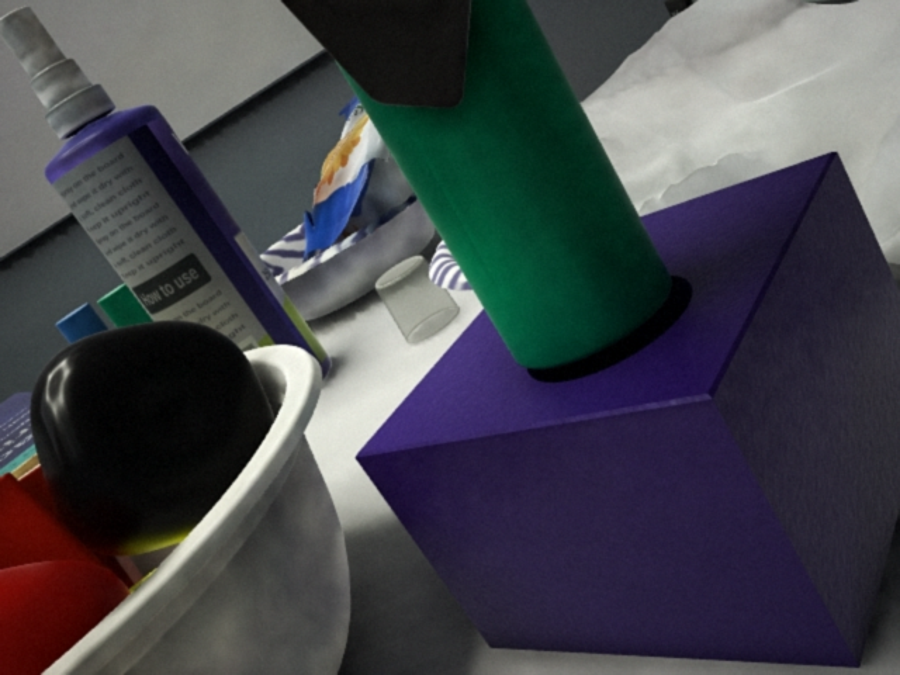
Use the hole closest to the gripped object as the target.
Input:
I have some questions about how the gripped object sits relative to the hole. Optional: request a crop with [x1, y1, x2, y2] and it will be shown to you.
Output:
[370, 10, 830, 470]
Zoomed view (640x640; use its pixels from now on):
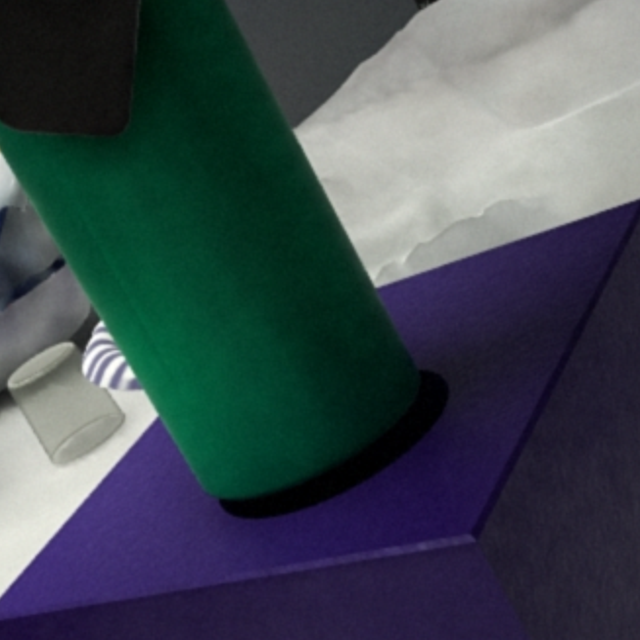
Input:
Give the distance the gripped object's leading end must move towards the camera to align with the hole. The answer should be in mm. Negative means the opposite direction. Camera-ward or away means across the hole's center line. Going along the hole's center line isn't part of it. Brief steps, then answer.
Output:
Lower end at (309, 431), hole at (329, 441)
Gap along the axis ≈ 1.2 mm
Pushed straight in, it lands at (314, 439)
Its miss has a component of 9.4 px further from the camera
Scale that way ≈ 3.1 px/mm
Offset = 9.4 / 3.1 = 3.0 mm
=> 3.0
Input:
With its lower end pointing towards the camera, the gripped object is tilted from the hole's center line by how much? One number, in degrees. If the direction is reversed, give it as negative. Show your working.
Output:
Lower end at (309, 431)
30 mm back along its center line: (187, 213)
If it were straight, that would be at (185, 215)
The difference has a component of 0.4 px further from the camera
At about 1.53 px/mm, that's 0.4 / 1.53 = 0.3 mm
Its back end leans asin(0.3 / 30) = 1° that way, so its lower end points nearer to the camera
=> 1
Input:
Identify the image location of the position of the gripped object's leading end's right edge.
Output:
(418, 371)
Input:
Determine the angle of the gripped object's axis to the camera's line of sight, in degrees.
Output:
70
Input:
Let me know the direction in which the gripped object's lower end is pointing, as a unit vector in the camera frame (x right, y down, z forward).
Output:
[0.50, 0.81, 0.29]
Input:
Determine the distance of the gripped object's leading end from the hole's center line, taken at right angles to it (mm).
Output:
3.4
